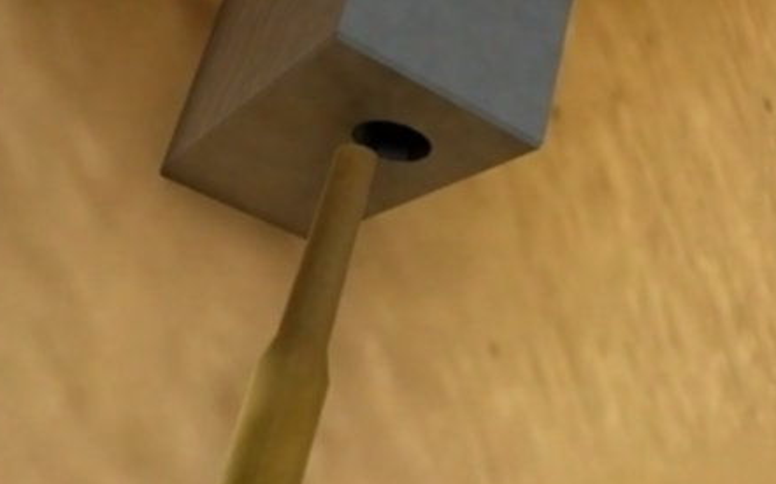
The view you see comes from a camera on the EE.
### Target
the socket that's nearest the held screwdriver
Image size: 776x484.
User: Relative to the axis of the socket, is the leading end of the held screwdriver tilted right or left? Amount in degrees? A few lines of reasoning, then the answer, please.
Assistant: Leading end at (357, 152)
20 mm back along its center line: (290, 379)
If it were straight, that would be at (293, 376)
The difference has a component of 2.1 px left
At about 12.7 px/mm, that's 2.1 / 12.7 = 0.2 mm
Its tail end leans asin(0.2 / 20) = 1° that way, so its leading end points right
Final answer: 1° right

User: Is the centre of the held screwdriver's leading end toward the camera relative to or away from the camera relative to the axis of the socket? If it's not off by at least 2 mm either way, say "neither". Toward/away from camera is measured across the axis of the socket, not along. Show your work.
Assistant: Leading end at (357, 152), socket at (391, 142)
Gap along the axis ≈ 1.8 mm
Pushed straight in, it lands at (362, 134)
Its miss has a component of 0.0 px toward the camera
Scale that way ≈ 5.14 px/mm
Offset = 0.0 / 5.14 = 0.0 mm
Final answer: neither

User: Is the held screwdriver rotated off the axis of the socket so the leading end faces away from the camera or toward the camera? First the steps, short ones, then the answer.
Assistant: If it were straight, the held screwdriver would be seen about 65° from end-on
It's seen about 70° from end-on
Its tail end leans 70 - 65 = 5° away from the camera, so its leading end points toward the camera
Final answer: Toward
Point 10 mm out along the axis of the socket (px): (362, 247)
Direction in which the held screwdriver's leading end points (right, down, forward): [0.27, -0.92, 0.27]
